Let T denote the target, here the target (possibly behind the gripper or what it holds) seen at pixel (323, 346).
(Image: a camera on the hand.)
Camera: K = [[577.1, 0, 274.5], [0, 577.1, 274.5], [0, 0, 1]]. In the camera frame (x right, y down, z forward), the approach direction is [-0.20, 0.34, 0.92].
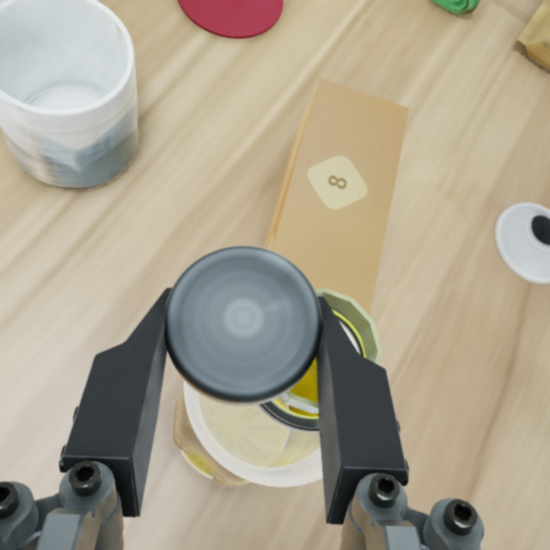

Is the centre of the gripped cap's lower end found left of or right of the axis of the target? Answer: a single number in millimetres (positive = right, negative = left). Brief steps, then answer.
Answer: Leading end at [243, 328], target at [323, 346]
Gap along the axis ≈ 6.0 mm
Pushed straight on, it lands at [239, 333]
Its miss has a component of 83.6 px left
Scale that way ≈ 3.48 px/mm
Offset = 83.6 / 3.48 = 24.0 mm
Answer: -24.0
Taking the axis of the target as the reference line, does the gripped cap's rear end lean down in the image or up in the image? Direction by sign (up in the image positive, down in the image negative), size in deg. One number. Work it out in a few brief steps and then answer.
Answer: Leading end at [243, 328]
10 mm back along its center line: [243, 320]
If it were straight, that would be at [248, 318]
The difference has a component of 2.1 px down in the image
At about 3.83 px/mm, that's 2.1 / 3.83 = 0.5 mm
Its rear end leans asin(0.5 / 10) = 3° that way, so its leading end points up in the image
Answer: -3
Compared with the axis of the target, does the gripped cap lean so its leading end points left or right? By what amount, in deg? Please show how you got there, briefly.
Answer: Leading end at [243, 328]
10 mm back along its center line: [243, 320]
If it were straight, that would be at [248, 318]
The difference has a component of 5.2 px left
At about 3.93 px/mm, that's 5.2 / 3.93 = 1.3 mm
Its rear end leans asin(1.3 / 10) = 7° that way, so its leading end points right
Answer: 7 degrees right
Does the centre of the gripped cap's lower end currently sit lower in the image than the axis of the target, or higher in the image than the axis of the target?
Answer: higher
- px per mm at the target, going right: 3.4
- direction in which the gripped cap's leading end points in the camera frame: [-0.06, 0.29, 0.96]
